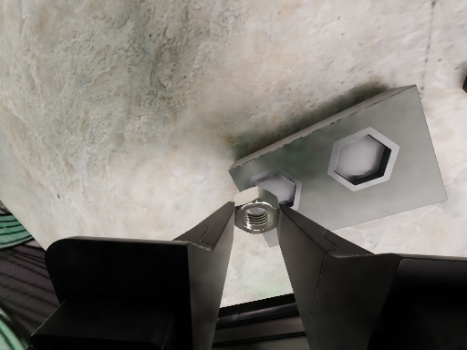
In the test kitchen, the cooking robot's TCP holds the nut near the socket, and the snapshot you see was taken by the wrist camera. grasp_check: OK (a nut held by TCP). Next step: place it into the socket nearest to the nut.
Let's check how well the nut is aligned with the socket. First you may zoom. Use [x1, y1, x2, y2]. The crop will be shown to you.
[210, 140, 330, 260]
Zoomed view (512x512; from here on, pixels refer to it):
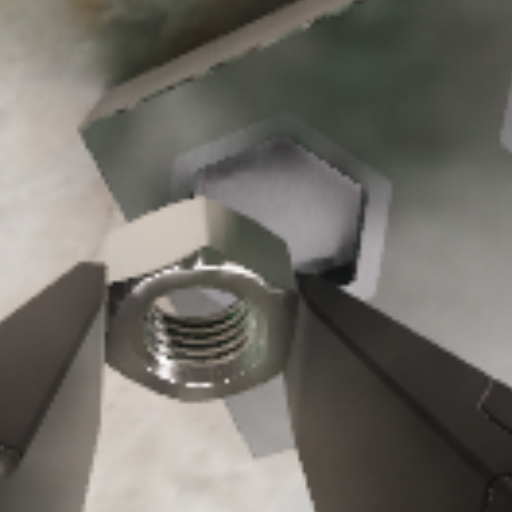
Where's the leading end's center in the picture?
[193, 271]
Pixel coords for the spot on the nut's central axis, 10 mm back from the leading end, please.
[197, 323]
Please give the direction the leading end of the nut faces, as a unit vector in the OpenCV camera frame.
[0.05, -0.52, 0.85]
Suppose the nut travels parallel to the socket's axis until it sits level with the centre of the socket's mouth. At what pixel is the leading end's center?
[209, 203]
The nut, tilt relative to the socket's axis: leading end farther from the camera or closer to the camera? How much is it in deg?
Closer, 11°
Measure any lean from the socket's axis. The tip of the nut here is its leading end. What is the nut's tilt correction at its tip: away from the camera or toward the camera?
The tip needs 11° away from the camera.
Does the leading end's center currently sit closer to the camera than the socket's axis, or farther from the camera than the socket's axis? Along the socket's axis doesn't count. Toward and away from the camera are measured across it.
Closer
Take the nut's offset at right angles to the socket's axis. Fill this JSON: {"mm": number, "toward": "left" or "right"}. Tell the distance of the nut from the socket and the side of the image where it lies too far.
{"mm": 10.9, "toward": "left"}
